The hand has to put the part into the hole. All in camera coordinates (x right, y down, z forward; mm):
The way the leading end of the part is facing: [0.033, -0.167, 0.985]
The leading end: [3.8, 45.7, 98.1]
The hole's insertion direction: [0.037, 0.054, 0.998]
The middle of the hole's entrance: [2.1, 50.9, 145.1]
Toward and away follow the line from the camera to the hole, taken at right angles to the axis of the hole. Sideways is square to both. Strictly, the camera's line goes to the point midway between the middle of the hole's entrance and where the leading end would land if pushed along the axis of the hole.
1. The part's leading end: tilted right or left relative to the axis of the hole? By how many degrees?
Left, 0.7°

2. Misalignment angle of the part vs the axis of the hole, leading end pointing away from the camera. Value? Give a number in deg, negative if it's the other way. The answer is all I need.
-12.7

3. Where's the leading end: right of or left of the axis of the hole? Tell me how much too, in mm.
Right, 3.4 mm

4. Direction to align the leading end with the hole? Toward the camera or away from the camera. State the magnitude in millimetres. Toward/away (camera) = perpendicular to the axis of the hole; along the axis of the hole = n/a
Away, 2.8 mm
